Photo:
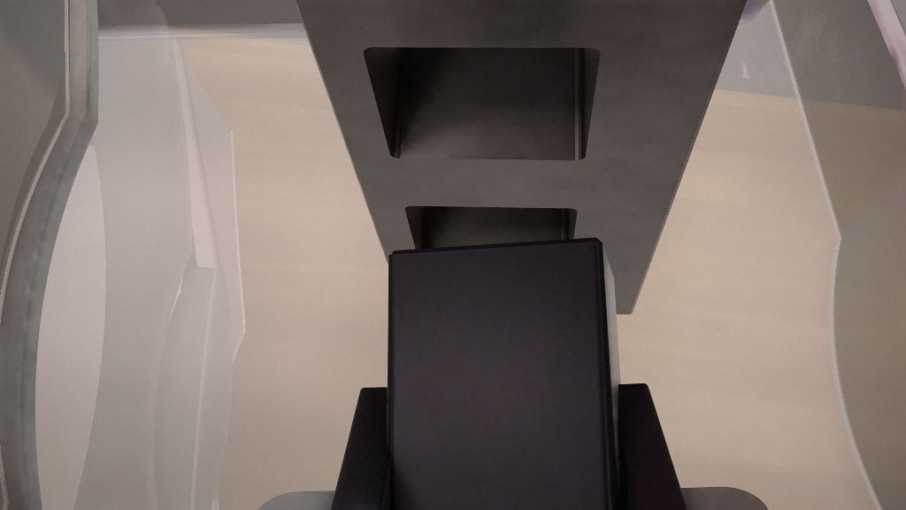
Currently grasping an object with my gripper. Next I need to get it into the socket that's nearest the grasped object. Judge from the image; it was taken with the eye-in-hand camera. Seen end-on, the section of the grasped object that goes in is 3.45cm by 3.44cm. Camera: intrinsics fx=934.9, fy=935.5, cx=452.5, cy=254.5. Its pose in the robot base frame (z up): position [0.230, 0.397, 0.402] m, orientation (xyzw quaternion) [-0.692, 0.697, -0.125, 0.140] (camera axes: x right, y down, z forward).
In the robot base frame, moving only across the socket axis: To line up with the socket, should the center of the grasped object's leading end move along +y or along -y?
+y
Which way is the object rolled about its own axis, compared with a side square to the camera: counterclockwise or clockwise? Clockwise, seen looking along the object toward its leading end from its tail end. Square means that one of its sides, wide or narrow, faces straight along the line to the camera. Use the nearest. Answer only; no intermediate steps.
Counterclockwise
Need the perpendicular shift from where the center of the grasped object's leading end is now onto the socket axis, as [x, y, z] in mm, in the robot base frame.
[0.3, 5.2, 7.6]
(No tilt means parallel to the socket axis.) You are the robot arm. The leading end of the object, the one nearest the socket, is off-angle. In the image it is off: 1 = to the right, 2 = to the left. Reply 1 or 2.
2
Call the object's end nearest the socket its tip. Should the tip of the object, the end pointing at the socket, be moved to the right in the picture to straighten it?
Yes
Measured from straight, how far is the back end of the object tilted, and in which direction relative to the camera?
10°, away from the camera
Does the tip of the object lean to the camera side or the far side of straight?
It leans to the camera side, by 10°.
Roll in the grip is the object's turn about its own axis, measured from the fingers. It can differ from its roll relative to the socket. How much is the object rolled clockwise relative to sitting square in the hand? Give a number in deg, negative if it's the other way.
-10
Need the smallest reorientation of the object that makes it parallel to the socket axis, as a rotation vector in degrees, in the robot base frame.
[0, 9, -3]
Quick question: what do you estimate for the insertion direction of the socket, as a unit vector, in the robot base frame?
[1.00, -0.05, 0.00]
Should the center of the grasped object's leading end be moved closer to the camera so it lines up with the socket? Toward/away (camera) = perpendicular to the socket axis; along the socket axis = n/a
Yes
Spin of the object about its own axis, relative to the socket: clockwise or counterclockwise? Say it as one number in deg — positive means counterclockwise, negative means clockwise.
9
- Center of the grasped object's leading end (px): [509, 263]
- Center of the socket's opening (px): [484, 109]
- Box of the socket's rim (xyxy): [361, 47, 601, 160]
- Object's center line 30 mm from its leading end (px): [514, 442]
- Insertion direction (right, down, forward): [0.05, -0.93, 0.37]
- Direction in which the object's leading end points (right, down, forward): [-0.02, -0.98, 0.21]
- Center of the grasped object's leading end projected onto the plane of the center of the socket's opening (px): [512, 131]
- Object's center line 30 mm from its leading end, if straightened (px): [504, 439]
